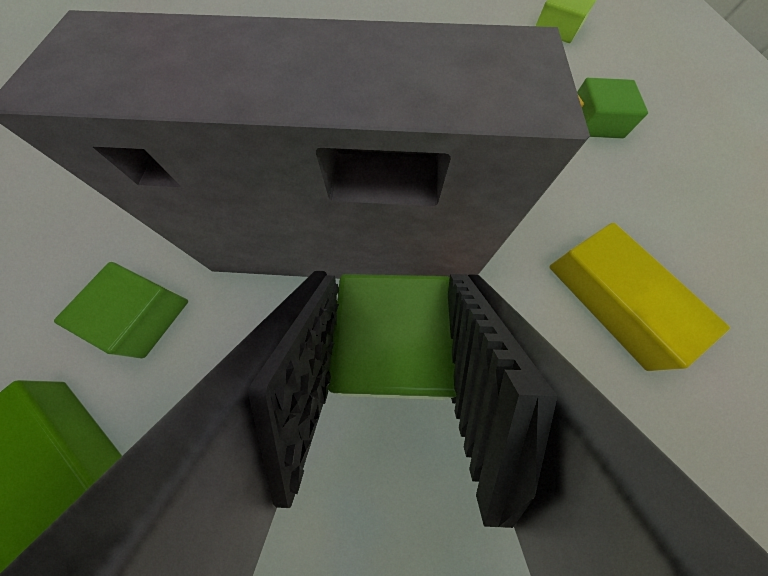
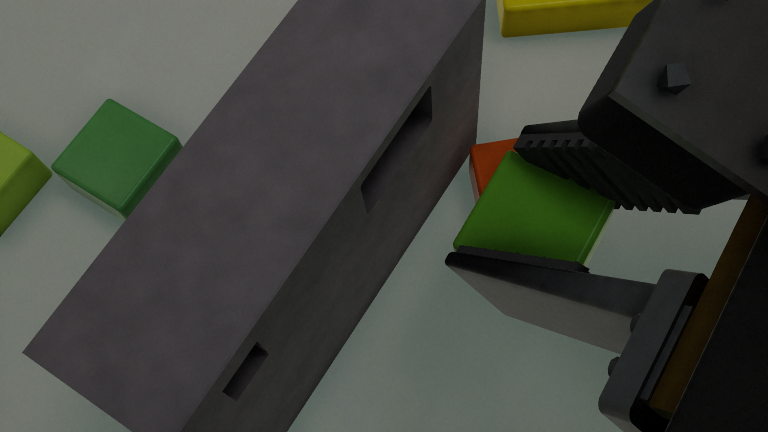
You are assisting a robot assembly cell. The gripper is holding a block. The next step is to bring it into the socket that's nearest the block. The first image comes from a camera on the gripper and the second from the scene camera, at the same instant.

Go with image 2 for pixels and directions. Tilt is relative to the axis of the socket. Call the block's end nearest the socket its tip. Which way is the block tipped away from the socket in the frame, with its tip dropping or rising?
dropping
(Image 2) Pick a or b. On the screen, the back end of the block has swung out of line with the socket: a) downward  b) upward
b
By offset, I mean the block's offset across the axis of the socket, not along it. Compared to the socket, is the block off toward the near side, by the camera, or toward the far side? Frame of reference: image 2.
Toward the far side, 19.7 mm.
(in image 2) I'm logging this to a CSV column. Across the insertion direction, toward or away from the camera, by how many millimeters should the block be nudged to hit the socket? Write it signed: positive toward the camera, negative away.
19.7
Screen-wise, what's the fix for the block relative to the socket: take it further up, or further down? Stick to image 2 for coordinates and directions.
Take it further up on the screen.
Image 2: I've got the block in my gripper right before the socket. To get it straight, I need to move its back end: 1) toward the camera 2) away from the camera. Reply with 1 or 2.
2
